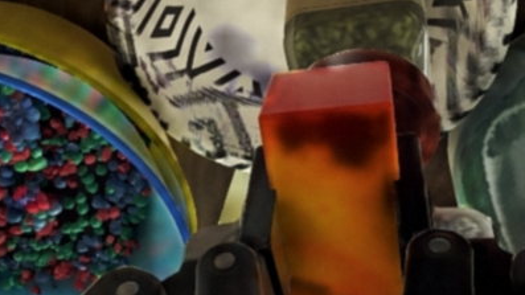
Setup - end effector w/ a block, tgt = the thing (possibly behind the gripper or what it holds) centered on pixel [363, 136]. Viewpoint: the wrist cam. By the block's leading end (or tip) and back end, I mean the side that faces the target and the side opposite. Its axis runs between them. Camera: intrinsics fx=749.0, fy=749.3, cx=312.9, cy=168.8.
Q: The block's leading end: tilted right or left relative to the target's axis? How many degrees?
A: right, 1 degree
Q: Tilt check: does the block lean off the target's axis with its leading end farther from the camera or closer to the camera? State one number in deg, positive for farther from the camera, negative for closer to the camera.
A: 16
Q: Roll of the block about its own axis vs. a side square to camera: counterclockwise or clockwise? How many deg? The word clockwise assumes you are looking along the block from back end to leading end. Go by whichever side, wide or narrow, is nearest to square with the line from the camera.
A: counterclockwise, 9 degrees
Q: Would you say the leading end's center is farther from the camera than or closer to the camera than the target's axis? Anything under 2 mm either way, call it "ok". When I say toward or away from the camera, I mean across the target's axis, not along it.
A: closer
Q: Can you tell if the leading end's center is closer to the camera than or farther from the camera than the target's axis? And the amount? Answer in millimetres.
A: closer, 7 mm
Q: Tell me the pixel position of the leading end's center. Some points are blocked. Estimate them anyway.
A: (343, 174)
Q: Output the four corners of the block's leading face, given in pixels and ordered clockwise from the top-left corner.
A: (271, 71), (388, 59), (407, 266), (304, 274)
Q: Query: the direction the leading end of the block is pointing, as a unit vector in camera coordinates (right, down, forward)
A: [0.06, -0.44, 0.90]
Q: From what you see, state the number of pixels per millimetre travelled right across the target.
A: 3.5
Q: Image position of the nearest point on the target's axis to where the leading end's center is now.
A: (366, 193)
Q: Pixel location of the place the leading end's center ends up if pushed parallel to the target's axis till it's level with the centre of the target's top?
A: (342, 118)
